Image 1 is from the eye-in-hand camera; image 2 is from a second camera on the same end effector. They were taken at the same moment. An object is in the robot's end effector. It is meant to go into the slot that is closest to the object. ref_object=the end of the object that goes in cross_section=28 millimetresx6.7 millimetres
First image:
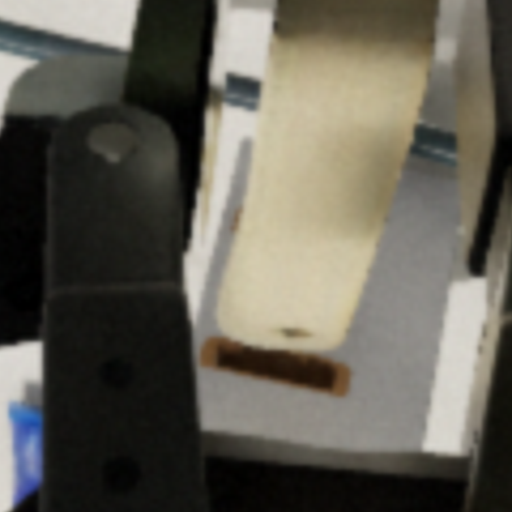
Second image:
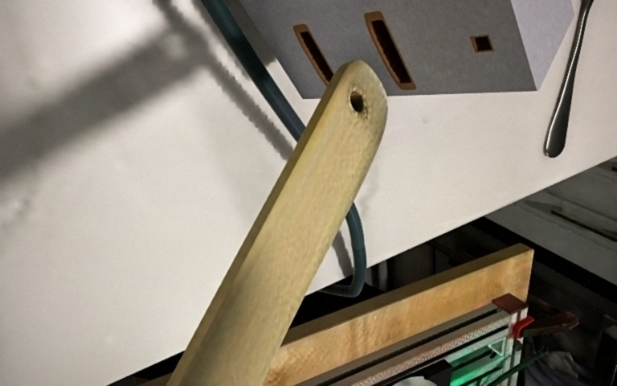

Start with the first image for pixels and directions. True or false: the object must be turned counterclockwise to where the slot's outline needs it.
False

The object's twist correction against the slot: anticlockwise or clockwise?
The twist correction is clockwise.

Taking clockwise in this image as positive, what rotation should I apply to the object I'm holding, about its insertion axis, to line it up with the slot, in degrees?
+7°

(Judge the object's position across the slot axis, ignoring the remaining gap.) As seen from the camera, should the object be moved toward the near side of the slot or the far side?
near

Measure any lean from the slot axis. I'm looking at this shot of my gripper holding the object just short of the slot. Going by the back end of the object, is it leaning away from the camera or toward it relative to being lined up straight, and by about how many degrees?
Toward the camera, 11°

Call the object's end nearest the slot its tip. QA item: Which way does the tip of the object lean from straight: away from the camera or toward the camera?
The tip leans 11° away from the camera.

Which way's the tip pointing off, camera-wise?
Away from the camera.
